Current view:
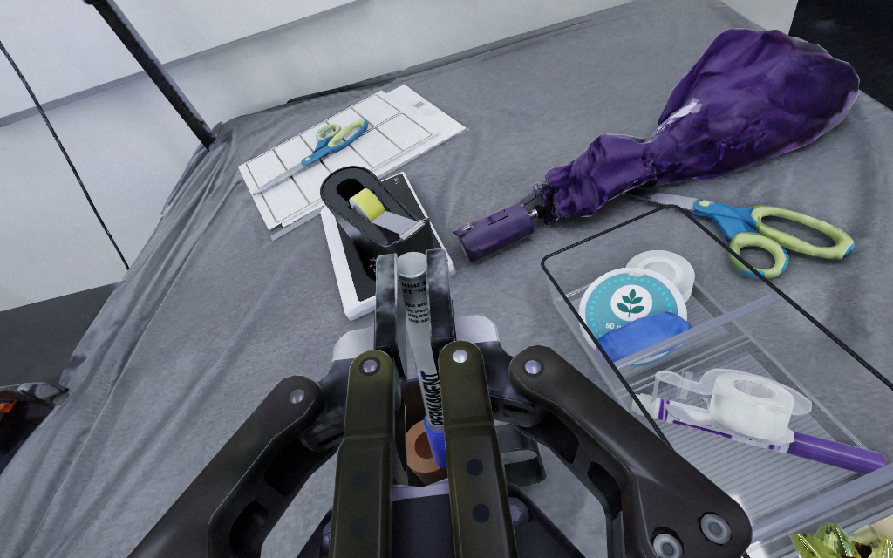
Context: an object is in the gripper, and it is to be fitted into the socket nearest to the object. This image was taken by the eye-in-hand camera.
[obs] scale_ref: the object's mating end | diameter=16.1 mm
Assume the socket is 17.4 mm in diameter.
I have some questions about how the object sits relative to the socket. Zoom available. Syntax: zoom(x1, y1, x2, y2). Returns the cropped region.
zoom(390, 380, 510, 500)
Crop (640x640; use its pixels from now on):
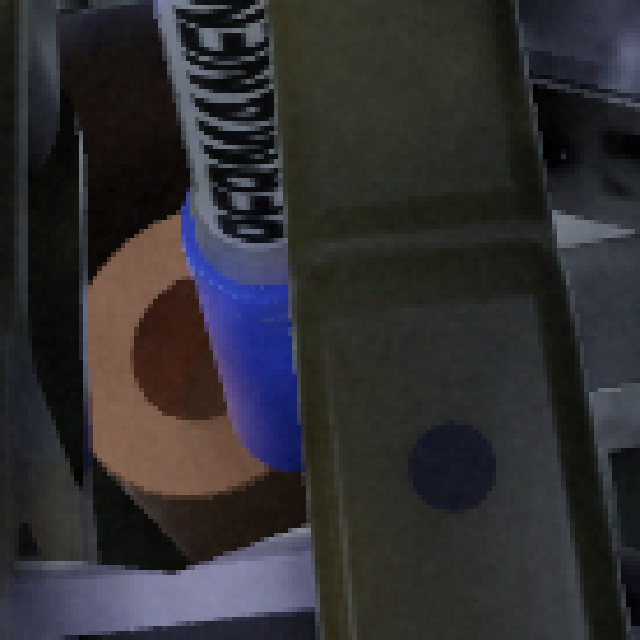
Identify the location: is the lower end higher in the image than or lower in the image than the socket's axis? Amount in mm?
lower, 9 mm
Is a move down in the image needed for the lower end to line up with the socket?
no
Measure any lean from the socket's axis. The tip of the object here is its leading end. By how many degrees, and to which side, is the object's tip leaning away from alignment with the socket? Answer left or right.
11 degrees, left
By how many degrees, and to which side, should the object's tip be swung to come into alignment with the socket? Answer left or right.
11 degrees, right
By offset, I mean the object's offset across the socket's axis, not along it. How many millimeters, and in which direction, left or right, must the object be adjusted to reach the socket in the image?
13 mm, left
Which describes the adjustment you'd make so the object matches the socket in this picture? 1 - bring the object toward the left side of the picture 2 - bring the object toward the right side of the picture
1
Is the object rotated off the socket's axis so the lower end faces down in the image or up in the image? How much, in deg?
down, 2 degrees
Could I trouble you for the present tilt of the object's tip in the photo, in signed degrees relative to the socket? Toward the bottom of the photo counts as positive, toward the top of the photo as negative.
+2°
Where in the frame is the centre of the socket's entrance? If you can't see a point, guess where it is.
(202, 345)
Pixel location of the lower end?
(298, 404)
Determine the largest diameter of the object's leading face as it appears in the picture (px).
139 px
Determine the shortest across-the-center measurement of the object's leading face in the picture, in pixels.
134 px
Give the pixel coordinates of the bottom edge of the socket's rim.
(200, 420)
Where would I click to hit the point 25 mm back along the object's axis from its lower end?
(281, 311)
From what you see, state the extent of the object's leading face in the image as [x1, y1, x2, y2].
[230, 336, 365, 474]
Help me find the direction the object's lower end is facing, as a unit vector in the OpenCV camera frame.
[0.07, 0.68, 0.73]
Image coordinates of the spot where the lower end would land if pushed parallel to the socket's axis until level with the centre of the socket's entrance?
(305, 414)
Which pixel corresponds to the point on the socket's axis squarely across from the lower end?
(194, 335)
